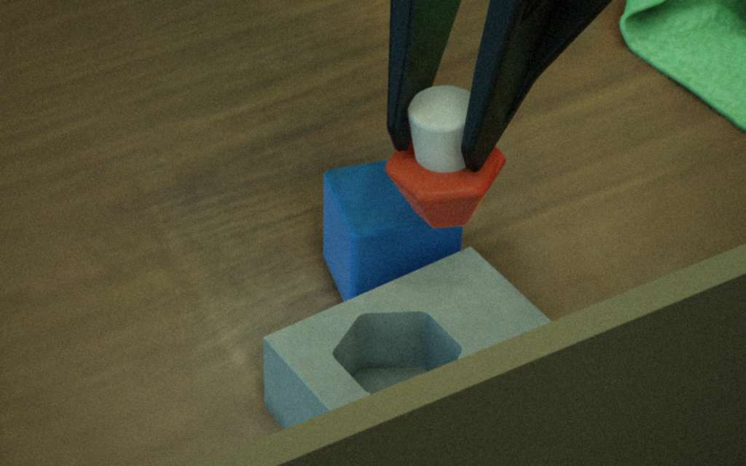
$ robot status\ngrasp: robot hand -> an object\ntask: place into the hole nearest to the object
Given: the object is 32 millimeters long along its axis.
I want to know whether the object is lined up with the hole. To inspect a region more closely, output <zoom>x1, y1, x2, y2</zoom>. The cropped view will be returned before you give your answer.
<zoom>240, 30, 640, 430</zoom>
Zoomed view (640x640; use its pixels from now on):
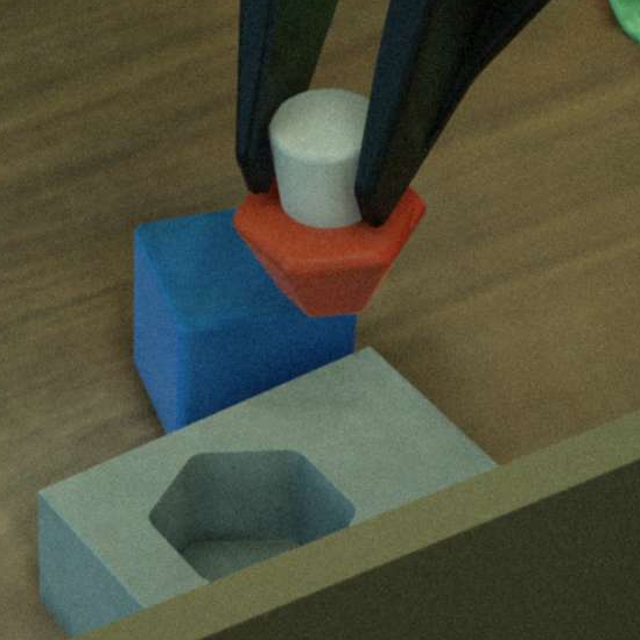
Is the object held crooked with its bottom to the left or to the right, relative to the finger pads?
right
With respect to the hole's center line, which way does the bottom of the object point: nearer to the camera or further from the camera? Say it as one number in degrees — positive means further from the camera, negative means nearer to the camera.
+2
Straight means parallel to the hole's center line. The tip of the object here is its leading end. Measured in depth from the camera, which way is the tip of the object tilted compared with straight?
Away from the camera
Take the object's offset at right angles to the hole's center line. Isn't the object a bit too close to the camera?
No
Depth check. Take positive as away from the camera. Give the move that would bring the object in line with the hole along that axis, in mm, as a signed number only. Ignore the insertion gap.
-24.8
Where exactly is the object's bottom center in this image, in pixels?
(331, 287)
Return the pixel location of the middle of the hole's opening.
(252, 514)
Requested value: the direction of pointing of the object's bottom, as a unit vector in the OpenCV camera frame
[0.05, 0.74, 0.67]
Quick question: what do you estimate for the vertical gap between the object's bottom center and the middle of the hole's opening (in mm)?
24.9
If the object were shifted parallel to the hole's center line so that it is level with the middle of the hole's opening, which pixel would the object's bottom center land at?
(324, 408)
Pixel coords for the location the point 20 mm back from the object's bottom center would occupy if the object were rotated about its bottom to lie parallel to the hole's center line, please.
(337, 183)
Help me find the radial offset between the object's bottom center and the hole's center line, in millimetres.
26.8
